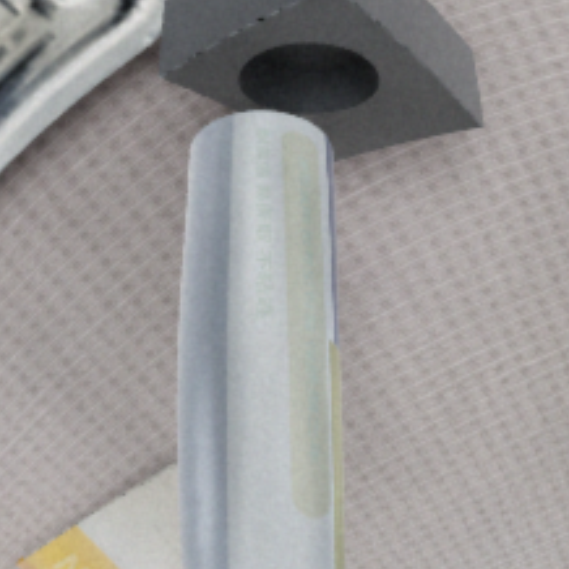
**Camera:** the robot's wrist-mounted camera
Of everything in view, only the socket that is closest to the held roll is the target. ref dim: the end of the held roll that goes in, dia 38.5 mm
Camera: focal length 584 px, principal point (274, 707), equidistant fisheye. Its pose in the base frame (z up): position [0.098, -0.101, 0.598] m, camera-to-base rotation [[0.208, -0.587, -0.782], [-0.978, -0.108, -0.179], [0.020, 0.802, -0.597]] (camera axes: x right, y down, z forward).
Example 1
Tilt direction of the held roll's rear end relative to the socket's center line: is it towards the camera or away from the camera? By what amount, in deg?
Towards, 12.2°
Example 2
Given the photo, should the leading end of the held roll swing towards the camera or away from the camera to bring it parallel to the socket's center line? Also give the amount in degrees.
Towards, 12.2°
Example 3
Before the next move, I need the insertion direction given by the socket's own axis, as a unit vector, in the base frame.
[0.85, 0.18, -0.50]
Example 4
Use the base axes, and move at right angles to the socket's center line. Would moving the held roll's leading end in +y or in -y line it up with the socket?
-y
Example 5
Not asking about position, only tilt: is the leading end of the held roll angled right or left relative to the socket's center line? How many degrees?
Left, 0.6°
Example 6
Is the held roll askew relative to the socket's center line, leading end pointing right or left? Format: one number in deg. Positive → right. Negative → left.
-0.6
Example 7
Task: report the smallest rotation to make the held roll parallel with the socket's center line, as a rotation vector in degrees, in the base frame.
[3, -12, 0]
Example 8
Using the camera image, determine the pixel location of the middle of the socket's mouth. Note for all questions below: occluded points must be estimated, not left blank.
(309, 81)
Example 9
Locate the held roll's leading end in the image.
(260, 151)
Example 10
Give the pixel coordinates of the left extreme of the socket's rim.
(238, 82)
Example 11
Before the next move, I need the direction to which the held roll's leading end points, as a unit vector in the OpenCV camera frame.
[-0.02, -0.98, -0.19]
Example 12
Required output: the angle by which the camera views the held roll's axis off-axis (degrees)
46.5°
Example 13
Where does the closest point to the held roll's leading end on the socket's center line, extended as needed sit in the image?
(312, 150)
